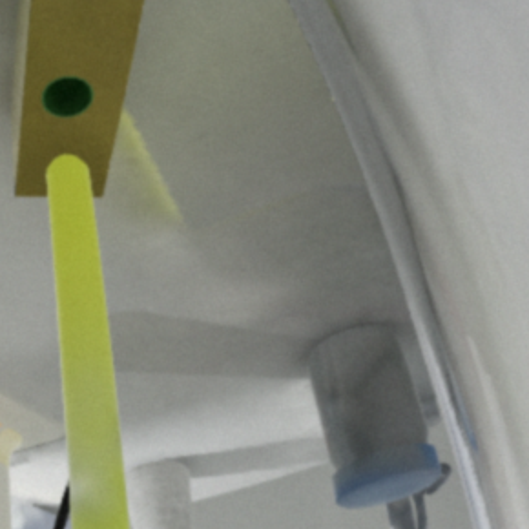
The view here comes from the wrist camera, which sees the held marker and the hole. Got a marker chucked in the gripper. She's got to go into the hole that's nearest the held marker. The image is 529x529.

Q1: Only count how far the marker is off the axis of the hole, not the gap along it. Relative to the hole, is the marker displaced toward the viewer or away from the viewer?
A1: Away from the viewer
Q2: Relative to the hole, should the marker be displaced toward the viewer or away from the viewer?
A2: Toward the viewer
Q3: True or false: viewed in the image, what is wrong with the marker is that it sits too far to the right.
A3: False
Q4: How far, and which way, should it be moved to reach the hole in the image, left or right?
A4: 2.5 mm right
